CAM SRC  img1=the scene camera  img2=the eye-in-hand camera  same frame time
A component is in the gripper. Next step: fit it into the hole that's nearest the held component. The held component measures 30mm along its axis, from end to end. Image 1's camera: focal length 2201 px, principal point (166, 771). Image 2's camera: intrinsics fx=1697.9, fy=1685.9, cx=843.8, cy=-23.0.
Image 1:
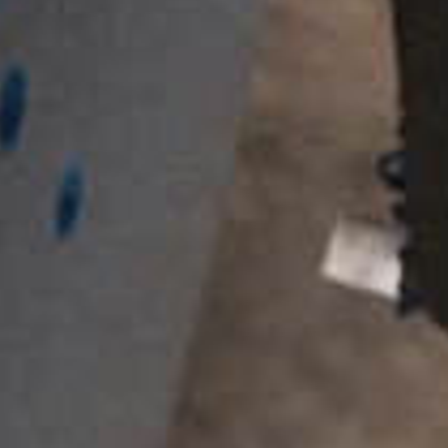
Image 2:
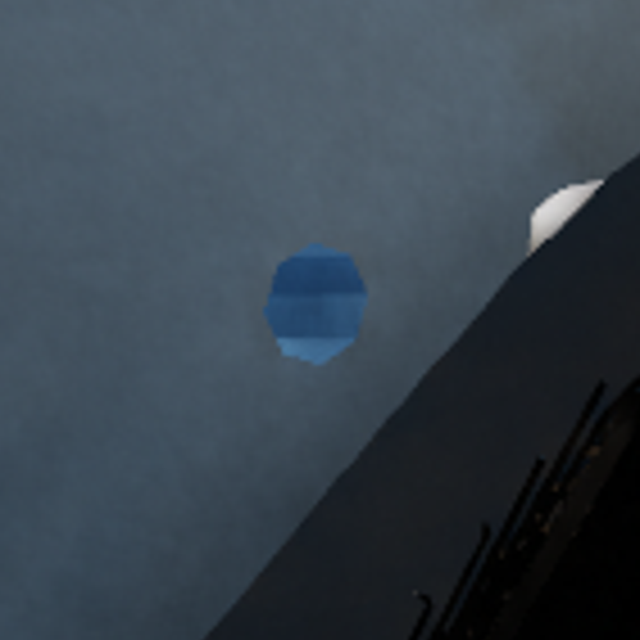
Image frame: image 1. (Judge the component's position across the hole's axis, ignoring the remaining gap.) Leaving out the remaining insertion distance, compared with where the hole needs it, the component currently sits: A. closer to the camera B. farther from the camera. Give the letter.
B

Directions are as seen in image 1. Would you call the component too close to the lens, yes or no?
No

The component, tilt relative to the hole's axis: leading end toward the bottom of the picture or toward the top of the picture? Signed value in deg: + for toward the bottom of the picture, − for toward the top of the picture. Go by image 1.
-5
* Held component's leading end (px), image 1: (329, 240)
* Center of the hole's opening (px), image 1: (69, 201)
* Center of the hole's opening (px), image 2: (317, 303)
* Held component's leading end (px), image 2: (563, 249)
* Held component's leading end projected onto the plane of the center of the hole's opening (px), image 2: (305, 256)
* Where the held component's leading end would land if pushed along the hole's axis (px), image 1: (78, 190)

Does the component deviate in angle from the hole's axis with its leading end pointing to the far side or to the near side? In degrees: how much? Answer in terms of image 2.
Near side, 6°
